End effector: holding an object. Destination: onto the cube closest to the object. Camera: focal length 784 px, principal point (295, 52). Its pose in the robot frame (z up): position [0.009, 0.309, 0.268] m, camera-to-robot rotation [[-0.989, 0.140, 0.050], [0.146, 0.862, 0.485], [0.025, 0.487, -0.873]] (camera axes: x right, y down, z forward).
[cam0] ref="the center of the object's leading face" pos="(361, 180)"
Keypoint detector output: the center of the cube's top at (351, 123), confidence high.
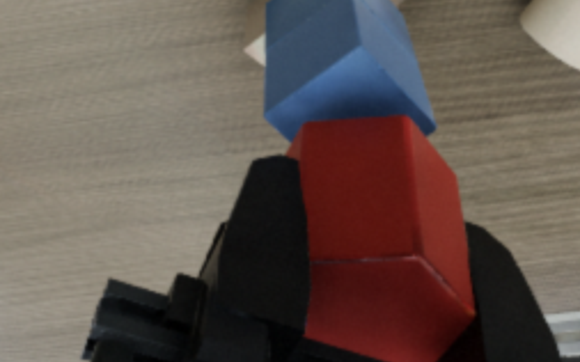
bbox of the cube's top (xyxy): [260, 44, 440, 195]
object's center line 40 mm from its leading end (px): (364, 324)
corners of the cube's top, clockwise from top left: (260, 117), (361, 44), (440, 129), (342, 195)
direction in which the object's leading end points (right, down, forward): [0.06, -0.57, 0.82]
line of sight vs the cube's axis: 35°
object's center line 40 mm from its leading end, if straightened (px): (382, 311)
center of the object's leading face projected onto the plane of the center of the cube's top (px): (359, 166)
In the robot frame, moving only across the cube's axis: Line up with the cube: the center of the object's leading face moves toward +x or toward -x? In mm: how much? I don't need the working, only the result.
+x, 0.6 mm
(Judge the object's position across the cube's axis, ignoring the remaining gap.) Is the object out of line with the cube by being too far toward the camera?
No
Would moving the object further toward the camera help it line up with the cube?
Yes
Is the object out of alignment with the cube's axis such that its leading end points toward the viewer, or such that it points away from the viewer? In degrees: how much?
toward, 5°
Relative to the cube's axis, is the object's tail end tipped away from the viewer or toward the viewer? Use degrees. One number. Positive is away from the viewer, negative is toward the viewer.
5
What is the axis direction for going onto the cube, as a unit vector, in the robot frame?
[0.00, 0.00, -1.00]
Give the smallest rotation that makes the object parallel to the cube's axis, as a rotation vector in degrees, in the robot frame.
[5, -5, 0]
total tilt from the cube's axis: 7°
